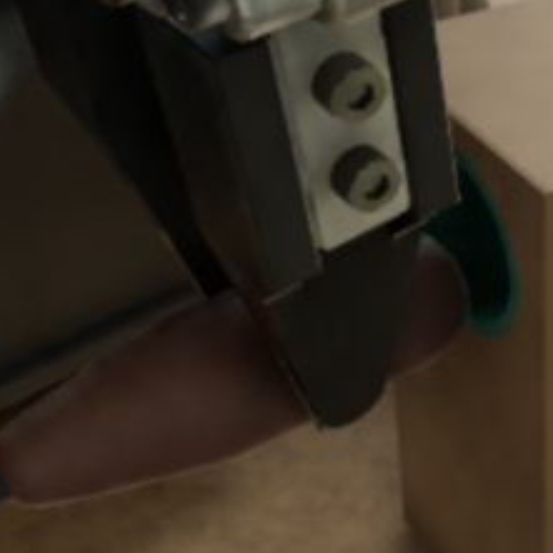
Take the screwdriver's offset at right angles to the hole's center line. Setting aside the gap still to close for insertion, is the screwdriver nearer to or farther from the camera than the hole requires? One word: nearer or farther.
farther
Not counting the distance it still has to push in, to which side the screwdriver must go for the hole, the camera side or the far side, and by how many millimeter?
To the camera side, 5 mm.
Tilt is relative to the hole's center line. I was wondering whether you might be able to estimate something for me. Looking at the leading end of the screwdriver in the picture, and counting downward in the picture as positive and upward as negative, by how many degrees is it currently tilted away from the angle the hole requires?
-4°
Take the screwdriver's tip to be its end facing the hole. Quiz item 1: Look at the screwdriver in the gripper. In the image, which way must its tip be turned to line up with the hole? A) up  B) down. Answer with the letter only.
B
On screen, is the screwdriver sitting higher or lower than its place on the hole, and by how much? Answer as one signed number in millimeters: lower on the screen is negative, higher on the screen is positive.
-4 mm
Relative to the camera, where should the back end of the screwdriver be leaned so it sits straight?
Away from the camera
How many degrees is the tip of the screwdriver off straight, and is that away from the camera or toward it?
3°, away from the camera
